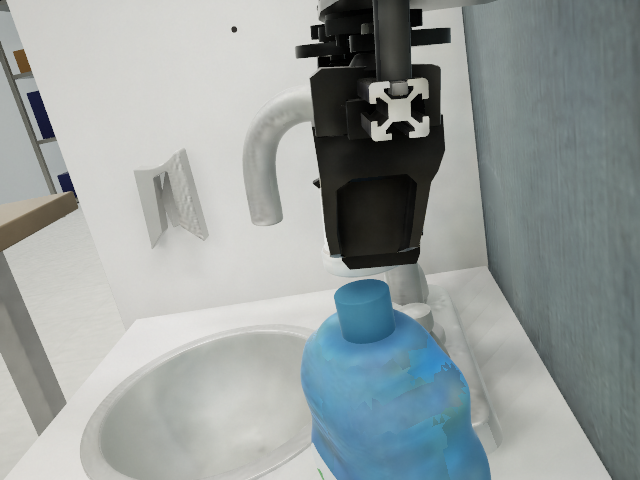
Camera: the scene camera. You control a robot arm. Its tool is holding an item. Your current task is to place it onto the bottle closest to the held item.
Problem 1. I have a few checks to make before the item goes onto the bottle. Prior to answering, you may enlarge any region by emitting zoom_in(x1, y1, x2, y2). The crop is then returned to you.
zoom_in(300, 220, 440, 360)
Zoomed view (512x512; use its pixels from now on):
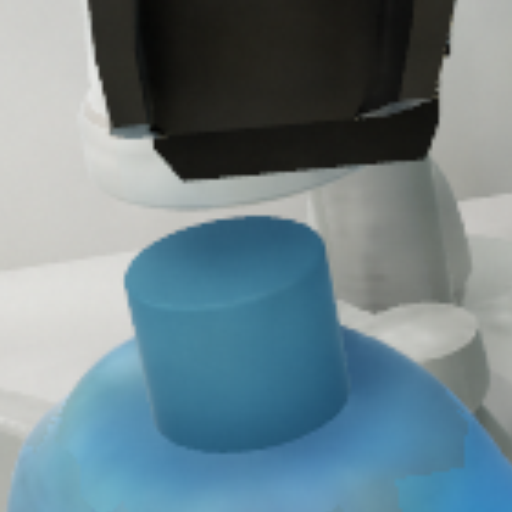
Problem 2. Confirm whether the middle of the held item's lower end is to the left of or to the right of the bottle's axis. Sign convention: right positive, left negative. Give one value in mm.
+3
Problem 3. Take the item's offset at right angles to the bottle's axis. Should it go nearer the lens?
Yes
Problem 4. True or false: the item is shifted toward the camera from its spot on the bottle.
False
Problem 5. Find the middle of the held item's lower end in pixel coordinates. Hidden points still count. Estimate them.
(243, 148)
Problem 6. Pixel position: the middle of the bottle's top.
(222, 256)
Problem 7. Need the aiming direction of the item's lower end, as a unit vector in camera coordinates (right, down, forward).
[0.19, 0.93, 0.30]
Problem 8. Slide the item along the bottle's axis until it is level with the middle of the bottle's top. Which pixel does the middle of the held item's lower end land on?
(251, 193)
